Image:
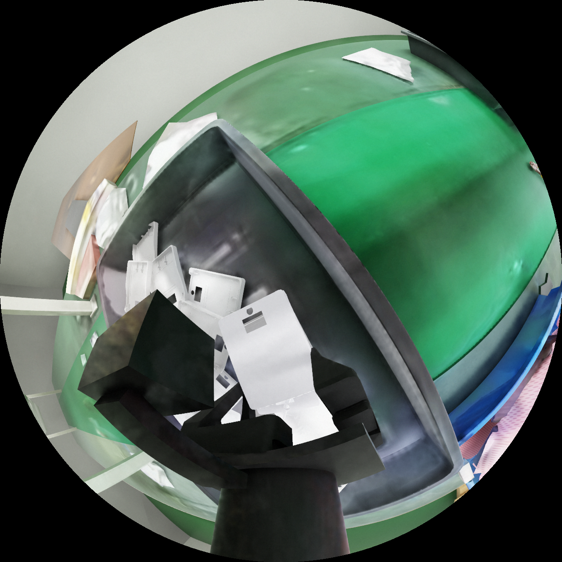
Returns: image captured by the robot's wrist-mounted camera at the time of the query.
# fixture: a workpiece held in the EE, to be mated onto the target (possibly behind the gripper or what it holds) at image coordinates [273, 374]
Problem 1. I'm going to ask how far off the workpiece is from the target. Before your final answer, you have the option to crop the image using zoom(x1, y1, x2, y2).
zoom(160, 200, 460, 500)
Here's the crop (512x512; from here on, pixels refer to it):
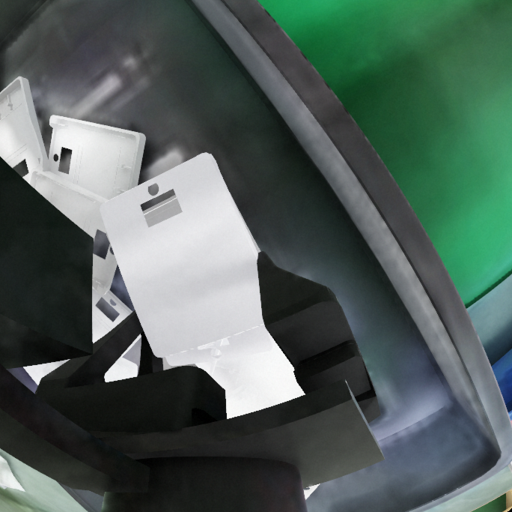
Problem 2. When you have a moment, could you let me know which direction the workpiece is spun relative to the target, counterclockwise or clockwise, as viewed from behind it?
Counterclockwise
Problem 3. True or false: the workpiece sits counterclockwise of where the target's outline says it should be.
True.
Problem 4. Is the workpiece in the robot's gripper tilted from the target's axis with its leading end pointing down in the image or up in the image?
down
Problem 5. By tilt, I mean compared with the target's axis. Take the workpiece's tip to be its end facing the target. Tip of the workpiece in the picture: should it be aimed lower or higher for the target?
higher
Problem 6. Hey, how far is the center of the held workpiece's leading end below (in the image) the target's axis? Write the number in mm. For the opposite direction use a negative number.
-27.4
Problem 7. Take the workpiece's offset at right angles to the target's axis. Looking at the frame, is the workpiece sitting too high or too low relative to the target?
Too high
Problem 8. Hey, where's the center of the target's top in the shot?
[194, 297]
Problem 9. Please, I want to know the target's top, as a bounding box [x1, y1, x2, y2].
[118, 207, 275, 367]
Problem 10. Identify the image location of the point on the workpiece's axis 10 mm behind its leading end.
[180, 259]
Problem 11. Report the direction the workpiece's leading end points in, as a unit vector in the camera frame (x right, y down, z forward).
[0.26, 0.28, 0.92]
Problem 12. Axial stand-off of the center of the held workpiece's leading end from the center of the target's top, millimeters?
13.4 mm
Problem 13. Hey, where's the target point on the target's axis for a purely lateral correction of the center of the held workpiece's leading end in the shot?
[186, 306]
